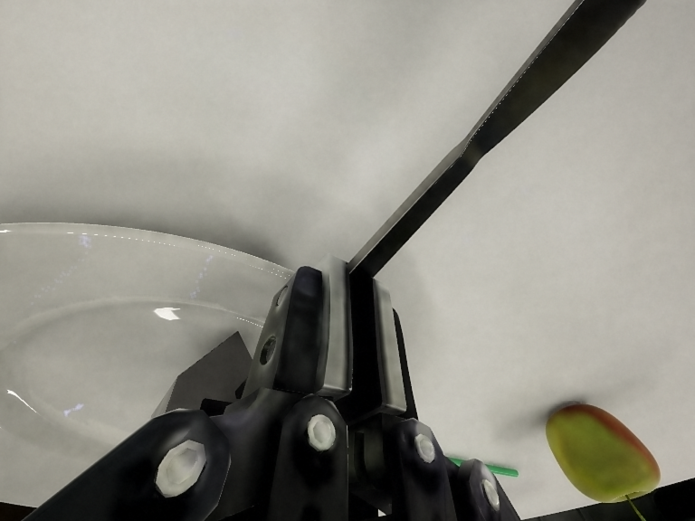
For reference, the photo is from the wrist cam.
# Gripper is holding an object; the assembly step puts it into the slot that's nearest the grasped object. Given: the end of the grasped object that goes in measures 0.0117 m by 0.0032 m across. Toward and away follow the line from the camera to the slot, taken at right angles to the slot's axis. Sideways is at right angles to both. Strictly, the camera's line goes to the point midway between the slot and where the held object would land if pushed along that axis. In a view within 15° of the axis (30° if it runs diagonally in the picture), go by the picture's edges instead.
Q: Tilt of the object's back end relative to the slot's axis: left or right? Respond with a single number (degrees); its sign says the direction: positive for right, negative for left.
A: -0.1

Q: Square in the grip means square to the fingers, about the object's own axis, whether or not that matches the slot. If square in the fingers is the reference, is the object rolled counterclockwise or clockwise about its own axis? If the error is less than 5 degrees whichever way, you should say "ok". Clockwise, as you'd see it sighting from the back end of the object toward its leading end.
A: Counterclockwise

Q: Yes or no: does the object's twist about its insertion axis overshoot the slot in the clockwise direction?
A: No

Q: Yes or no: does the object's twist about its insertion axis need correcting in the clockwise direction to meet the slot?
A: Yes

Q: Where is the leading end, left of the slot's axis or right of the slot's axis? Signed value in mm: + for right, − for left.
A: 2.5

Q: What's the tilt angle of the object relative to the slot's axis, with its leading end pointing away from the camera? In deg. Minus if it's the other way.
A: 1.2

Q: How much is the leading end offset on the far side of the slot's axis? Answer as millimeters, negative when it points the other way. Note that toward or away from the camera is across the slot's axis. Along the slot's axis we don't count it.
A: 9.3

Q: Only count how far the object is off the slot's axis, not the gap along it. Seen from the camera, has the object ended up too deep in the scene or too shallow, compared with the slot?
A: Too deep

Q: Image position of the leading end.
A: (247, 393)

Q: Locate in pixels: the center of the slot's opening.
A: (222, 411)

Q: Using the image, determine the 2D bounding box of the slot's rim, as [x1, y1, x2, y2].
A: [196, 397, 244, 425]

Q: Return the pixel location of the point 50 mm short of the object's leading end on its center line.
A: (315, 319)

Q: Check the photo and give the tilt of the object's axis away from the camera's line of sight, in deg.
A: 33.8 degrees

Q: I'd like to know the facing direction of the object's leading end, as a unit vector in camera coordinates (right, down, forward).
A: [-0.59, 0.69, 0.43]

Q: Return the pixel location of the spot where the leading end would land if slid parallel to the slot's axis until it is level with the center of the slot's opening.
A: (243, 398)

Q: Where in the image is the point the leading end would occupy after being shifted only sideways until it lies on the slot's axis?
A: (227, 406)
